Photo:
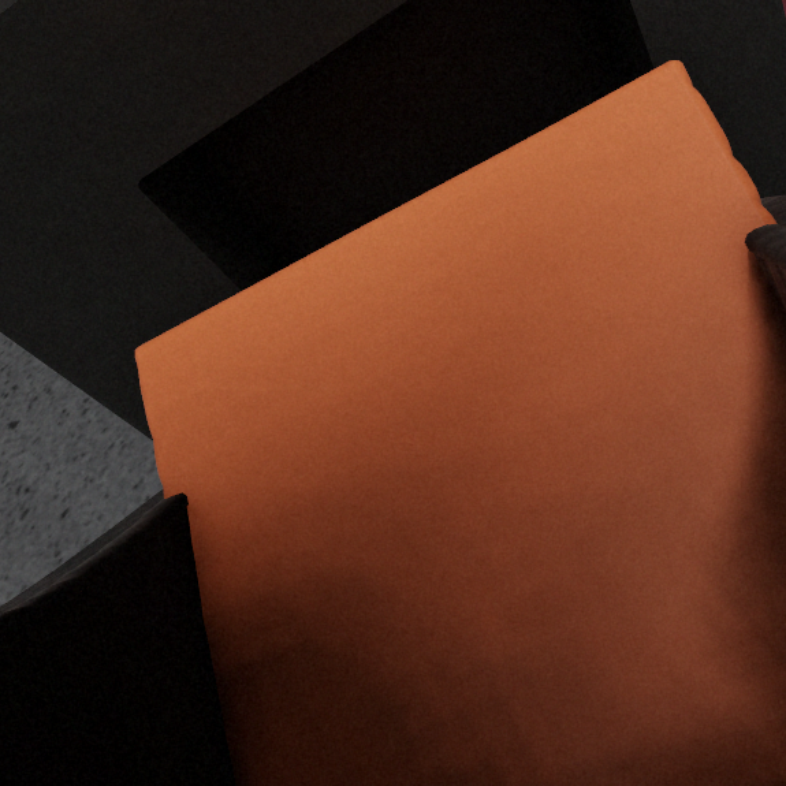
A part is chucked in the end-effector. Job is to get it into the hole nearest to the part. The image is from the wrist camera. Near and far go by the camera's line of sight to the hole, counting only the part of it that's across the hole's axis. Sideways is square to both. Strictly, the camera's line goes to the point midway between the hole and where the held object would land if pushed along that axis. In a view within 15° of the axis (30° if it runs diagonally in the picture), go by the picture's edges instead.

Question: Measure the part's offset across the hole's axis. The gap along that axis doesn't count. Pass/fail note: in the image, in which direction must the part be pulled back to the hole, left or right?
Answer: Right
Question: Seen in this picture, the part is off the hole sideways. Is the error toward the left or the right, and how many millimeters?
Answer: Toward the left, 3 mm
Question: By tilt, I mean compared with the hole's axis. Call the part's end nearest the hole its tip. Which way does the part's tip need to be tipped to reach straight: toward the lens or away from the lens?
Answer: Away from the lens, by 20°.
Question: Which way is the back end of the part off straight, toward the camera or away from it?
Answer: Away from the camera, by 20°.
